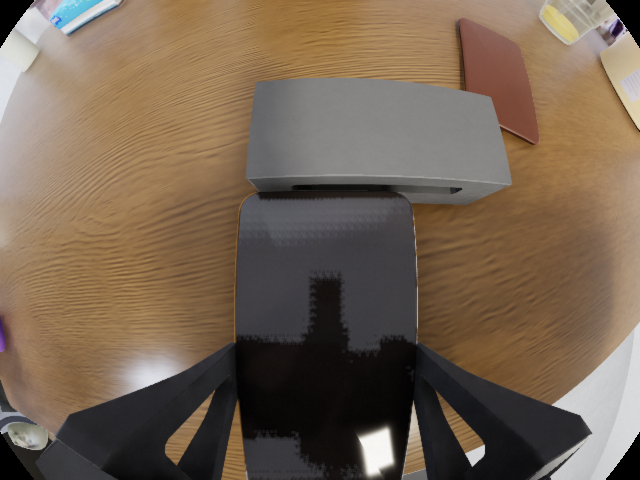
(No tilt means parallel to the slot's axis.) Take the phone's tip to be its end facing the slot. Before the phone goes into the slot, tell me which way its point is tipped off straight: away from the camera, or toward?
Away
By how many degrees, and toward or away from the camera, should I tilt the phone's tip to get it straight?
5.6 degrees, toward the camera.
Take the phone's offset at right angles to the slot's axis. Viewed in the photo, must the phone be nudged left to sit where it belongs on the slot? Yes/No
No
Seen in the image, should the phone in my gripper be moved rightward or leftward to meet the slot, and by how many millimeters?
Rightward, 24 mm
